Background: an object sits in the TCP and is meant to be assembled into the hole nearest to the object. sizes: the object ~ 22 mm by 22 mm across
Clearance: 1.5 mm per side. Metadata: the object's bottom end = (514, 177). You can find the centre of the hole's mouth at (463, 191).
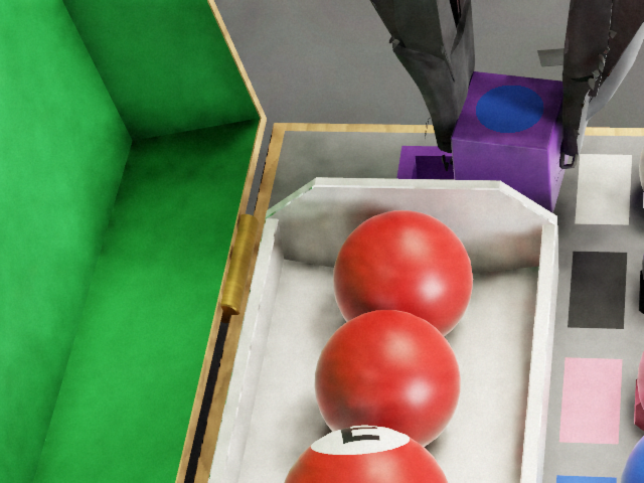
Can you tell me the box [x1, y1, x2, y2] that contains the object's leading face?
[456, 138, 571, 218]

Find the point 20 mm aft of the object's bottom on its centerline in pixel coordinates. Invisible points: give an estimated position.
(510, 115)

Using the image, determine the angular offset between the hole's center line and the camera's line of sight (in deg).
48.4°

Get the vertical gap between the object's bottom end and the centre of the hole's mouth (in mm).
6.0 mm

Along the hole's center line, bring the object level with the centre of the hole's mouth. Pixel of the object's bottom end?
(515, 197)

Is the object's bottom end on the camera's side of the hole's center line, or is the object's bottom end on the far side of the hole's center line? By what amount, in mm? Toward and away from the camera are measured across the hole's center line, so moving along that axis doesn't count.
camera's side, 2.8 mm

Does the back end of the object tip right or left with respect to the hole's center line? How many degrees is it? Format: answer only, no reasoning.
left, 0.9°

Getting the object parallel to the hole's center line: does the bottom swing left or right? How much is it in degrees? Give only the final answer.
left, 0.9°

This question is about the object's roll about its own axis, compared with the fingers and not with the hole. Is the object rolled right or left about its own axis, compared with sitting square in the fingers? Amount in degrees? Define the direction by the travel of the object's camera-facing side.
left, 0.2°

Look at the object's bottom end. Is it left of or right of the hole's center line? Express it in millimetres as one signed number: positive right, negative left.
11.6

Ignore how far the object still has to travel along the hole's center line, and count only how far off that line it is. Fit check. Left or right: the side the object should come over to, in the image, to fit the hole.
Left

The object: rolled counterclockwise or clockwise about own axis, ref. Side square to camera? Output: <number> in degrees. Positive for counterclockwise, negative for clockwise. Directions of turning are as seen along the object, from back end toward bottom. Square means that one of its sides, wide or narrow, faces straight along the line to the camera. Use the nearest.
-14.8

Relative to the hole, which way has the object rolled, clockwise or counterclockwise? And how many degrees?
clockwise, 7.4°

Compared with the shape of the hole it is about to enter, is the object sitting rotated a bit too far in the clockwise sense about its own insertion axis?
Yes

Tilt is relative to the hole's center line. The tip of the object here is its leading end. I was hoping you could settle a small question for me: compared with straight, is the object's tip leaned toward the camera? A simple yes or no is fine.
No

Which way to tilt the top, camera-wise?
Away from the camera.
